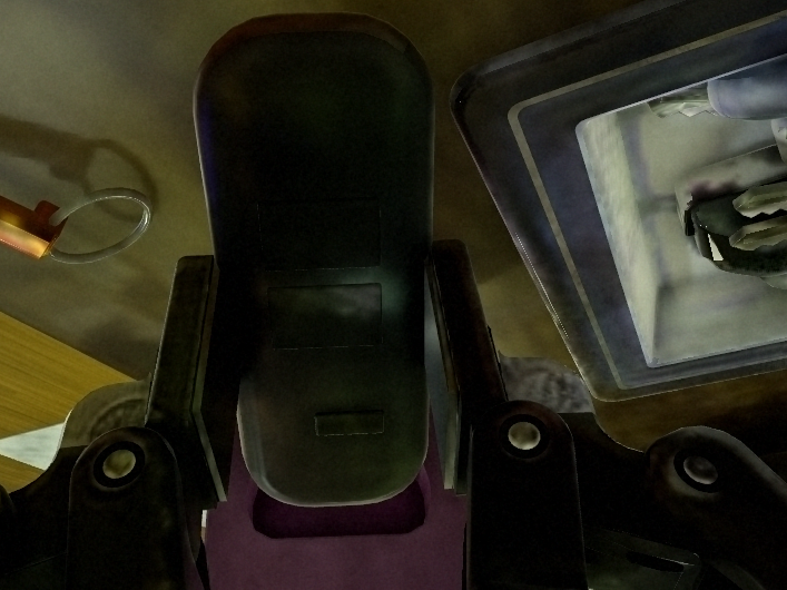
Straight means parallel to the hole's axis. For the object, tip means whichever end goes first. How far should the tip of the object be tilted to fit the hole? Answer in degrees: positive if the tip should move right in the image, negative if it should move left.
-3°
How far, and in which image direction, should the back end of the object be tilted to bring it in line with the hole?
3° to the right
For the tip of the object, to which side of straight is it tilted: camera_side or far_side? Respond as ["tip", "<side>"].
["tip", "camera_side"]
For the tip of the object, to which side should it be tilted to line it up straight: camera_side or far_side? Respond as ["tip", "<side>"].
["tip", "far_side"]
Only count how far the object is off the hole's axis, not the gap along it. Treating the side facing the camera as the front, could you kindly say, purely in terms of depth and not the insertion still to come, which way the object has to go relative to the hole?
Toward the back
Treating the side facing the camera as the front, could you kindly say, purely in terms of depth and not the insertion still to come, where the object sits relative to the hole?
In front of it
